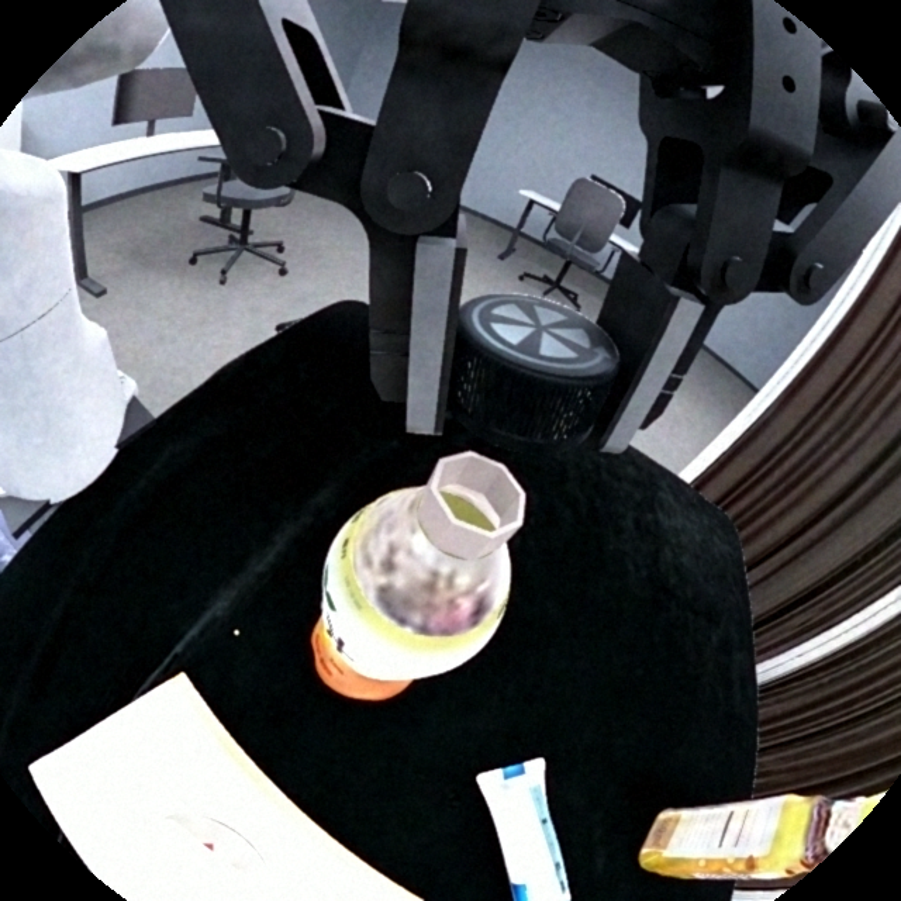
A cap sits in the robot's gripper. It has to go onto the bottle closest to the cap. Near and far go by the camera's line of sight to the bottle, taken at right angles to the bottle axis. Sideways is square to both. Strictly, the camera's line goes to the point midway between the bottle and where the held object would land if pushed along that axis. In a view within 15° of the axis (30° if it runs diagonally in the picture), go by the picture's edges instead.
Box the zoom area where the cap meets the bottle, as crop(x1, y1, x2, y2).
crop(330, 280, 640, 590)
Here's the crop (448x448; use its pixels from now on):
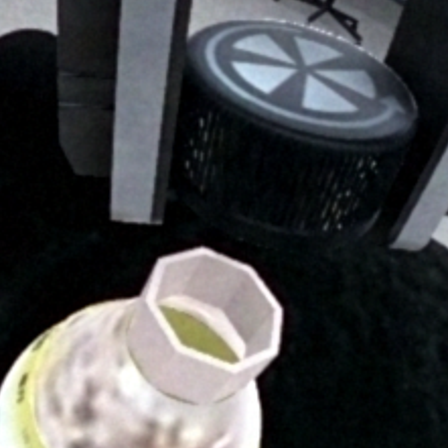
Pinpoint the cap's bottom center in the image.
(274, 168)
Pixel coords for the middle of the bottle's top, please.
(217, 305)
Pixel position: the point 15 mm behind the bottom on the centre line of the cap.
(302, 76)
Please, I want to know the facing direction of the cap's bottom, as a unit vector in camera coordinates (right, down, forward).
[-0.13, 0.67, 0.73]
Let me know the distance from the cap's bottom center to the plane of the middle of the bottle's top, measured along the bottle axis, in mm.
27.5 mm
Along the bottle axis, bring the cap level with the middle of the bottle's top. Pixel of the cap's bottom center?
(201, 285)
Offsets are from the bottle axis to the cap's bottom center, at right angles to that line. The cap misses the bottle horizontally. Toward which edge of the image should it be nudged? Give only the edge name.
right
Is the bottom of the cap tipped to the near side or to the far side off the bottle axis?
Far side
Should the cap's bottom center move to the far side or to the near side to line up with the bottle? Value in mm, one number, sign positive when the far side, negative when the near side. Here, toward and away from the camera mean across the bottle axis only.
-1.9
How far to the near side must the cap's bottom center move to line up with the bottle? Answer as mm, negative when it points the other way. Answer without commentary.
1.9
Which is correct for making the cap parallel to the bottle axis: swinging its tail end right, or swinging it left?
Right
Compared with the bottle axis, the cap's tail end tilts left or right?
Left
